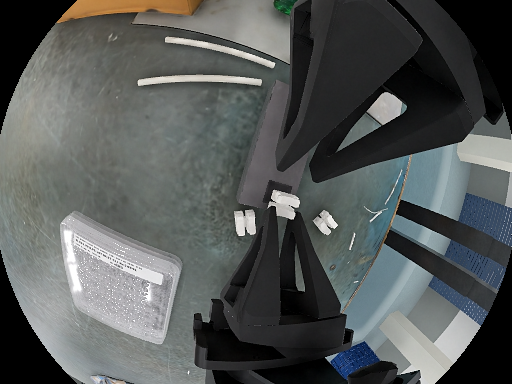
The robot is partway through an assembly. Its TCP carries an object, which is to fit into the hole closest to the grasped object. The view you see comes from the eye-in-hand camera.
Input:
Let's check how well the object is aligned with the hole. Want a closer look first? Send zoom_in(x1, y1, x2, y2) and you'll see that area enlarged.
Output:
zoom_in(240, 150, 340, 250)
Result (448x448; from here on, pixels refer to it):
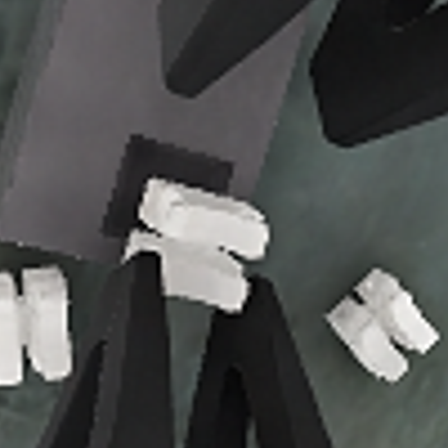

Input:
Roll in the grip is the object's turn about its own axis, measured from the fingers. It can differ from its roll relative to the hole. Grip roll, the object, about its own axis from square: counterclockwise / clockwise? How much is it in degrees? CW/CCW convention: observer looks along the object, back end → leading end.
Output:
0°

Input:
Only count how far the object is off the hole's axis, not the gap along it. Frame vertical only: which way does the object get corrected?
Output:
Toward the top

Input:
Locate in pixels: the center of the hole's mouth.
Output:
x=168, y=198

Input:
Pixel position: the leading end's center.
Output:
x=183, y=234

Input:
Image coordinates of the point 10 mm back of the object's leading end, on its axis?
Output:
x=202, y=252

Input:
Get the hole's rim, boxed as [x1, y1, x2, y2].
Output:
[99, 133, 236, 259]

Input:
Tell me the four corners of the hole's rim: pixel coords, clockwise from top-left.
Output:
x=130, y=133, x=236, y=163, x=204, y=259, x=99, y=234

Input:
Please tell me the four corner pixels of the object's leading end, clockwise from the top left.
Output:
x=149, y=176, x=246, y=202, x=214, y=289, x=119, y=266

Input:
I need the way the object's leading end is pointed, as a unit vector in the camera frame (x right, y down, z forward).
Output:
[-0.19, -0.25, 0.95]

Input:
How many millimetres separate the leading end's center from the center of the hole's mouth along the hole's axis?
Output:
2.6 mm

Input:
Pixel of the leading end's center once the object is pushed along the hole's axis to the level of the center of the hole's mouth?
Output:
x=178, y=230

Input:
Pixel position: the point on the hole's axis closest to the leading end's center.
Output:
x=173, y=201
